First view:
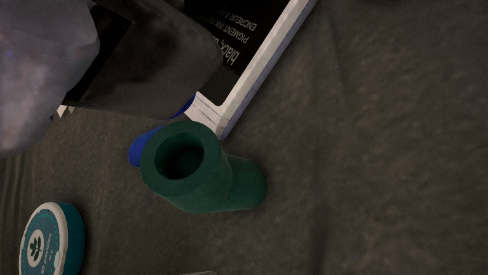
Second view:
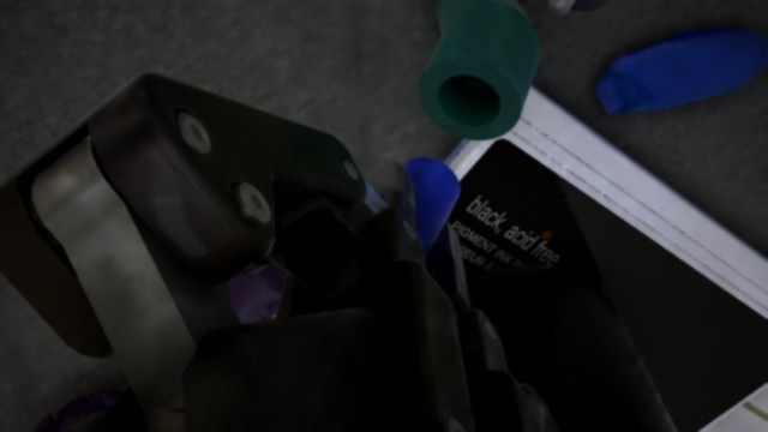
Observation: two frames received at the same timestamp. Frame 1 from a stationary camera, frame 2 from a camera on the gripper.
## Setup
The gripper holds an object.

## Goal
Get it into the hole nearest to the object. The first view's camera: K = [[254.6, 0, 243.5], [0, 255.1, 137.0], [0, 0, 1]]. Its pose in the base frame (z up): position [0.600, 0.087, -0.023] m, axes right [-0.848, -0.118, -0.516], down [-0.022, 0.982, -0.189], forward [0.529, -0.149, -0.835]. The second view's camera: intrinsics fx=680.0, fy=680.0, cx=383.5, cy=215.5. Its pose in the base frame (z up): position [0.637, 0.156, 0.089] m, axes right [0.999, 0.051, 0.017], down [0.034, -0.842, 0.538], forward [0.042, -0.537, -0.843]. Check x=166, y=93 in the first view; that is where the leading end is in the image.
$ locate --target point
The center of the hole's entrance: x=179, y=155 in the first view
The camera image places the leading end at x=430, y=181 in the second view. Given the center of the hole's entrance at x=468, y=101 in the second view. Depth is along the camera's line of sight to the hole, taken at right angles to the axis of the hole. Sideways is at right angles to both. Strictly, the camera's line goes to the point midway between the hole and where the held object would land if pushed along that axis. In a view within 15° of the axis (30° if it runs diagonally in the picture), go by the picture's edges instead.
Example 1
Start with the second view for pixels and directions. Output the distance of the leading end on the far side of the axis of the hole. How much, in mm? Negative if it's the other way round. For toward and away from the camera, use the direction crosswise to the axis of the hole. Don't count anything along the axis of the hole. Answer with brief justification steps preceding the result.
The second view: leading end at x=430, y=181, hole at x=468, y=101
The first view: leading end at x=166, y=93, hole at x=179, y=155
Let g be the gap along the axis, d the offset away from the second view's camera, and s the offset to the right in the second view
s ≈ -1.1 mm
In the second view it looks 23.4 mm out along the axis: 0.68 g + 0.74 d = 23.4
In the first view it looks 8.4 mm across the axis (right is positive): 0.92 d - 0.39 s = 8.4
Solving: g = 25.0 mm, d = 8.7 mm
=> 8.7
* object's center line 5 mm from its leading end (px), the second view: x=423, y=193
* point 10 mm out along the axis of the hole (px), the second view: x=458, y=124
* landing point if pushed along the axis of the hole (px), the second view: x=456, y=120
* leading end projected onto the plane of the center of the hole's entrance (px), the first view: x=193, y=136
